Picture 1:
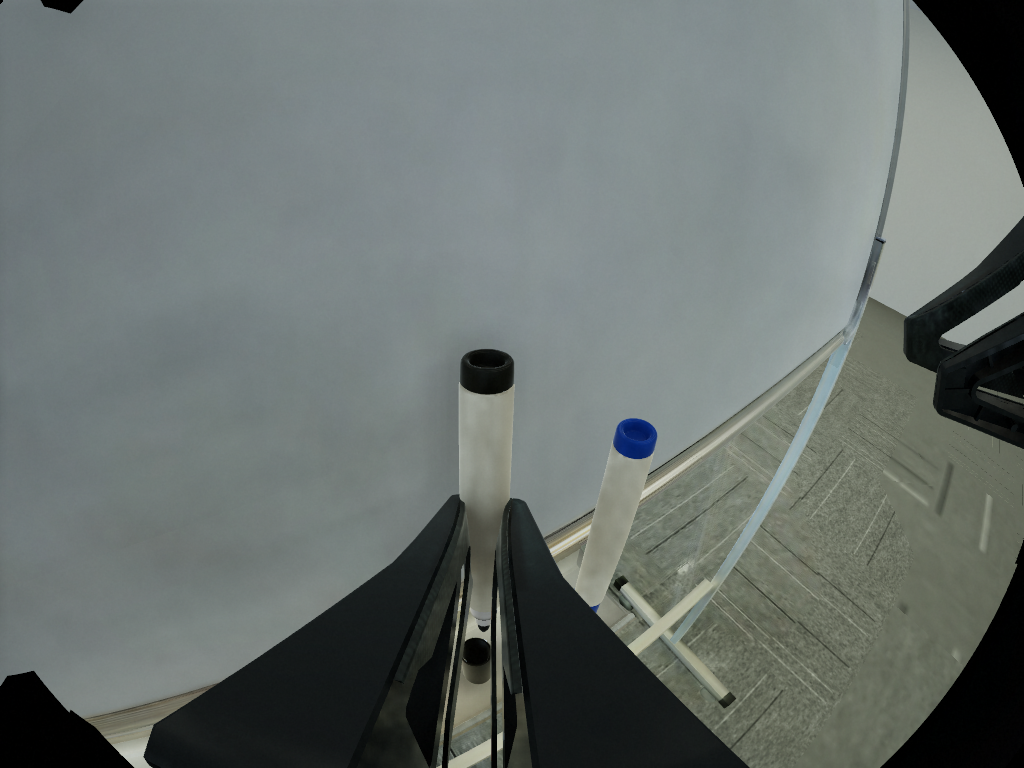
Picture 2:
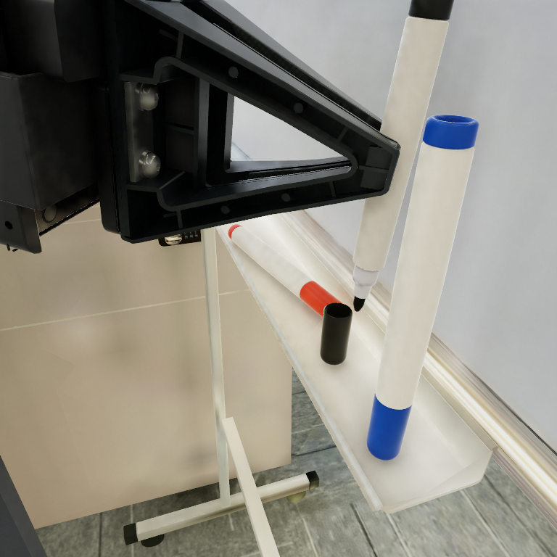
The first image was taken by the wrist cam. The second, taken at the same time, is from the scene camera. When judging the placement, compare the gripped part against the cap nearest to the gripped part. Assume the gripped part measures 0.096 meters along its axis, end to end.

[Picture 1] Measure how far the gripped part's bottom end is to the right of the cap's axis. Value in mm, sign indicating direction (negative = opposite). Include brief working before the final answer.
Bottom at (483, 630), cap at (475, 651)
Gap along the axis ≈ 2.6 mm
Pushed straight in, it lands at (483, 633)
Its miss has a component of 8.9 px right
Scale that way ≈ 3.09 px/mm
Offset = 8.9 / 3.09 = 2.9 mm
Final answer: 2.9

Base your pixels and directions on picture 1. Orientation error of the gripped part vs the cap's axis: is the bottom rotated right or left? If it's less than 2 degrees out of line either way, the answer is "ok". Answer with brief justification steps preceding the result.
Bottom at (483, 630)
50 mm back along its center line: (484, 531)
If it were straight, that would be at (482, 547)
The difference has a component of 2.9 px right
At about 4.19 px/mm, that's 2.9 / 4.19 = 0.7 mm
Its tail end leans asin(0.7 / 50) = 1° that way, so its bottom points left
Final answer: ok

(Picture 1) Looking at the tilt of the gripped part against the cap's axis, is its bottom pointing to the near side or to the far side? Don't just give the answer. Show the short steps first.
If it were straight, the gripped part would be seen about 23° from end-on
It's seen about 29° from end-on
Its tail end leans 29 - 23 = 6° to the far side, so its bottom points to the near side
Final answer: near side

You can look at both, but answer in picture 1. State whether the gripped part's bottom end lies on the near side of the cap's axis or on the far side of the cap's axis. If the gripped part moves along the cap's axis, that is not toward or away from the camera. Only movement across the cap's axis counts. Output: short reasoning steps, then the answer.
Picture 1: bottom at (483, 630), cap at (475, 651)
Picture 2: bottom at (356, 311), cap at (338, 310)
Let g be the gap along the axis, d the offset away from picture 1's camera, and s the offset to the right in picture 1
s ≈ 2.9 mm
In picture 1 it looks 7.0 mm out along the axis: 0.35 g + 0.94 d - 0.03 s = 7.0
In picture 2 it looks 0.4 mm out along the axis: 0.83 g - 0.01 d - 0.56 s = 0.4
Solving: g = 2.5 mm, d = 6.6 mm
Final answer: far side
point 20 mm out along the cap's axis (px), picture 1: (474, 627)
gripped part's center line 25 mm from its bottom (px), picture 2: (371, 250)
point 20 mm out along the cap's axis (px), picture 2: (342, 262)
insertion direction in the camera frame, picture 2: [0.00, 0.86, 0.51]
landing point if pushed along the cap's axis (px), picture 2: (356, 316)
